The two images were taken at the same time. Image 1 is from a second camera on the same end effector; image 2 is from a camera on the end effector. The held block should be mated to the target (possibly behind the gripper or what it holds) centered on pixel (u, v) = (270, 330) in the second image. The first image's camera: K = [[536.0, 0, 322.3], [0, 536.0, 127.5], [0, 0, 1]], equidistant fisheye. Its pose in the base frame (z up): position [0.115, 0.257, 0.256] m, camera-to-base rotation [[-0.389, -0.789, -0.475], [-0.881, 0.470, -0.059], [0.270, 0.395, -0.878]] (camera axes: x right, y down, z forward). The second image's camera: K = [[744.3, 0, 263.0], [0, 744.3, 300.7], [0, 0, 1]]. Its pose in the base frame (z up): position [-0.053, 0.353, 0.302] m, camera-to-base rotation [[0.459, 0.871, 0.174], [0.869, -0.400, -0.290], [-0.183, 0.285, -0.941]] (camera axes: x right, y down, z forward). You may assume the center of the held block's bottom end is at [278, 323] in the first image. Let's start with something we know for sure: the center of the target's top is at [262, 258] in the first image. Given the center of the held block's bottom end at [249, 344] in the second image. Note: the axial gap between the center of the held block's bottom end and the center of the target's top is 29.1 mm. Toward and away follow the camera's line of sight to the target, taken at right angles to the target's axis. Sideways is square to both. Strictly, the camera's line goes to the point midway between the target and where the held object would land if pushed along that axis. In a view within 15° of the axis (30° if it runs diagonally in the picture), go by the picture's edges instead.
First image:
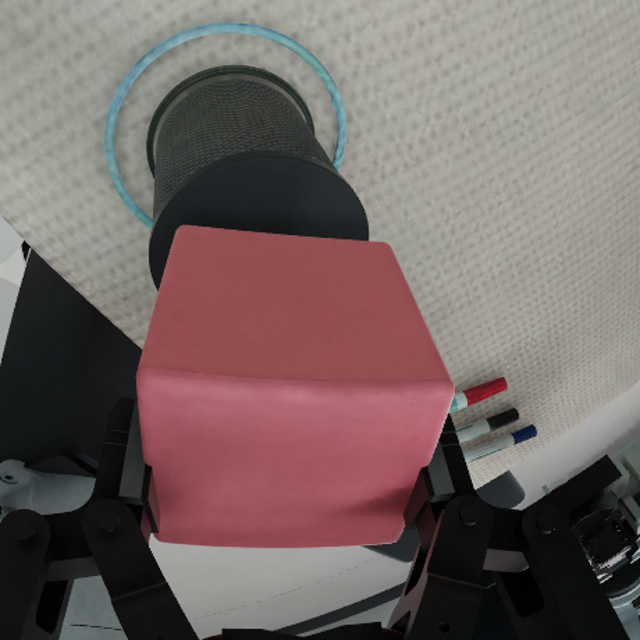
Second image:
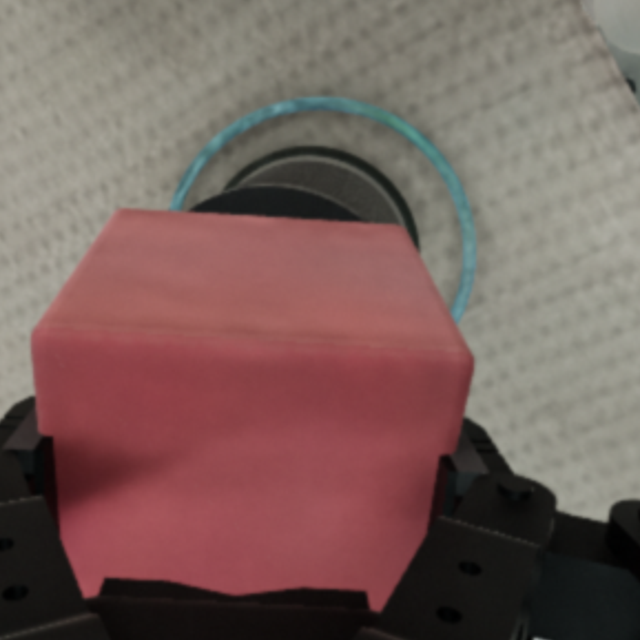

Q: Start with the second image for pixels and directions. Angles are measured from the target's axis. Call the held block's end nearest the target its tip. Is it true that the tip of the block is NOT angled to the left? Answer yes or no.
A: no
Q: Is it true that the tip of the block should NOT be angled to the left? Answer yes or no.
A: yes
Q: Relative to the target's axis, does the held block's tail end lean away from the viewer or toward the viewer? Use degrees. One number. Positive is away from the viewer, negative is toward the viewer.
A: 1
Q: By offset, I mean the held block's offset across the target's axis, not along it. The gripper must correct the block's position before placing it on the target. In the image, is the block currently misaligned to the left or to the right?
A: To the left
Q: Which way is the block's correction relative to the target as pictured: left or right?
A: Right
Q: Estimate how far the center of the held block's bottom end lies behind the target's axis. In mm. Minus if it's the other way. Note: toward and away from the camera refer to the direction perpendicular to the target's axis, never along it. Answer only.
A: -5.3
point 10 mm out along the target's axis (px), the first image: [267, 274]
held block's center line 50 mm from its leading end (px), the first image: [286, 435]
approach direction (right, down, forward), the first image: [-0.27, -0.40, 0.88]
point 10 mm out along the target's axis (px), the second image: [263, 341]
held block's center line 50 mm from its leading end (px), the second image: [241, 459]
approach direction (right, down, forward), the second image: [0.18, -0.28, 0.94]
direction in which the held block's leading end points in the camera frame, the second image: [0.01, -0.39, 0.92]
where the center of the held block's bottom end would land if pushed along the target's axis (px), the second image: [269, 310]
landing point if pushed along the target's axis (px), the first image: [262, 270]
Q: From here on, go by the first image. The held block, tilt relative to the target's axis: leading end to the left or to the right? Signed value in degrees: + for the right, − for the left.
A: 8
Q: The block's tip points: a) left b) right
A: b
